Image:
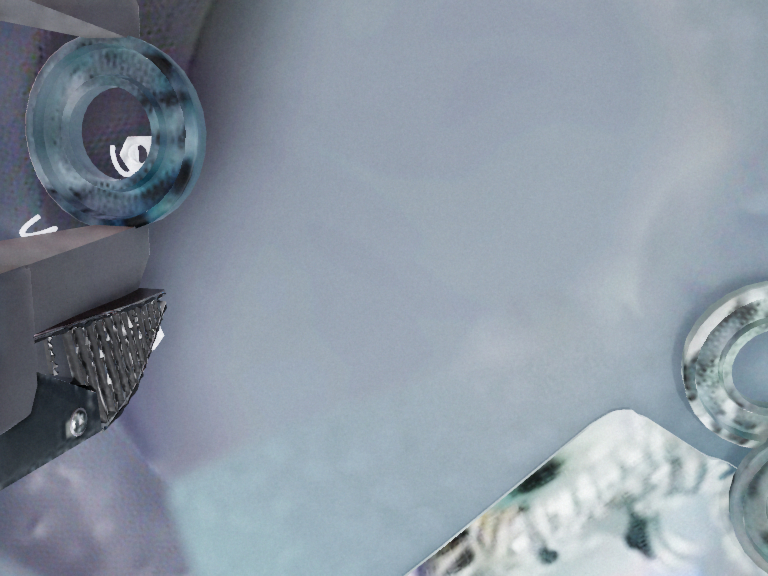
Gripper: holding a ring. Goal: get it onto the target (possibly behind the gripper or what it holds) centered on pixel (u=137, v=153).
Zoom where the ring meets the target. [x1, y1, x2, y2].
[0, 0, 320, 320]
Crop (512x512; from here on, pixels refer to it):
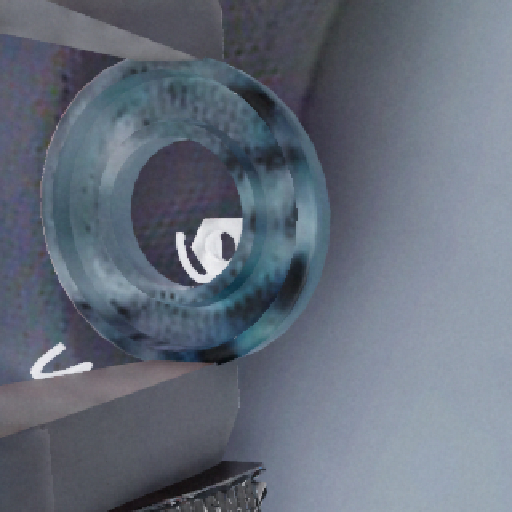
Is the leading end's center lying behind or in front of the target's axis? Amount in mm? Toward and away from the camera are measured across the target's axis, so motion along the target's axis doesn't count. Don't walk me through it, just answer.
behind, 1.9 mm
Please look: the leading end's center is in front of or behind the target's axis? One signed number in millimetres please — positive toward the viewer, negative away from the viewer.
-1.9
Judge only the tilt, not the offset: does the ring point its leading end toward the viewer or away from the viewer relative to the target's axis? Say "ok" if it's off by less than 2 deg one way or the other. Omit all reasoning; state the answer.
toward
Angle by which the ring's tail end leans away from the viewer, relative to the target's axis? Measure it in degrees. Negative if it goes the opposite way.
9
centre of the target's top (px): [220, 245]
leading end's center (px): [194, 214]
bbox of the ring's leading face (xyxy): [65, 59, 330, 362]
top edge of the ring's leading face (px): [187, 57]
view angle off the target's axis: 23 deg
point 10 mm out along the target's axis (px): [193, 245]
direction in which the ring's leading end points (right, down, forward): [0.24, -0.17, 0.96]
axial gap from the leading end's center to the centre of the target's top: 4.7 mm
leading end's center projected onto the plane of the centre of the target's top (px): [207, 215]
